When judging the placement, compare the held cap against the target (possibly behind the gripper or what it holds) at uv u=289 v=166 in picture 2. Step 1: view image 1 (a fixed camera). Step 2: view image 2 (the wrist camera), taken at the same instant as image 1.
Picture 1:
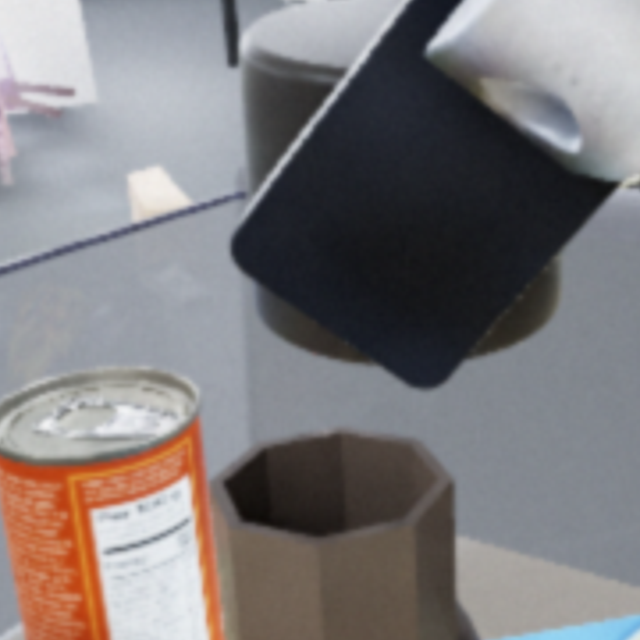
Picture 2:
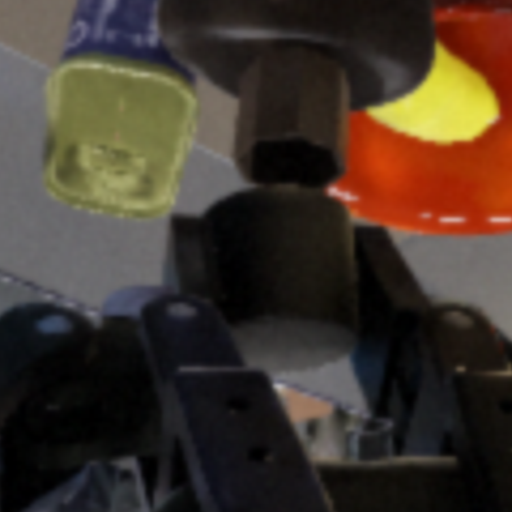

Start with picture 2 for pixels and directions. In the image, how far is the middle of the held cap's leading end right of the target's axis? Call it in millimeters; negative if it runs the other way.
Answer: -2

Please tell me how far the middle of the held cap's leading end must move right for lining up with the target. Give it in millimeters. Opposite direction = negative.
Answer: 2

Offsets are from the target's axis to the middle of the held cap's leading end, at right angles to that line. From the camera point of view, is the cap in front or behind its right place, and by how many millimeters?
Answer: In front, 9 mm

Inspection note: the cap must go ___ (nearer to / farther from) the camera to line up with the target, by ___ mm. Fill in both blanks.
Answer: Farther from, 9 mm

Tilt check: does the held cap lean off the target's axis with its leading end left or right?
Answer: left

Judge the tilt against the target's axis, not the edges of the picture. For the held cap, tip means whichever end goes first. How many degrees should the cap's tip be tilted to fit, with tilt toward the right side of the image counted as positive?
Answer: 7°

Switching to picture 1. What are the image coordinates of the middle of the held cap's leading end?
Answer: (407, 292)

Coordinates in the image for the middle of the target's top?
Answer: (329, 480)

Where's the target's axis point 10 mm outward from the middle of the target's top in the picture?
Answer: (323, 392)

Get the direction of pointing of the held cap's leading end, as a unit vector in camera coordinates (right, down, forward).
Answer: [0.01, 0.88, 0.47]

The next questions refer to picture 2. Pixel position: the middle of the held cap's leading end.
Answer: (274, 224)

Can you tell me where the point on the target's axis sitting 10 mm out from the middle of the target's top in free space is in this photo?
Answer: (286, 206)

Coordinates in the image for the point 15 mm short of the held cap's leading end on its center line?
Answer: (277, 293)

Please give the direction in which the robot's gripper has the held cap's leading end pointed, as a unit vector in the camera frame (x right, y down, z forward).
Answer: [0.06, -0.82, 0.57]

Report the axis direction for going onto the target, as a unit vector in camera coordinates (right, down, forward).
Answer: [0.17, -0.82, 0.54]

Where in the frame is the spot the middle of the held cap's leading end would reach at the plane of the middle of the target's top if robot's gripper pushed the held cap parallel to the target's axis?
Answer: (281, 142)

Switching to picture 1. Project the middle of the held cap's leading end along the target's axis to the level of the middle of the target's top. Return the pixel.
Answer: (415, 464)
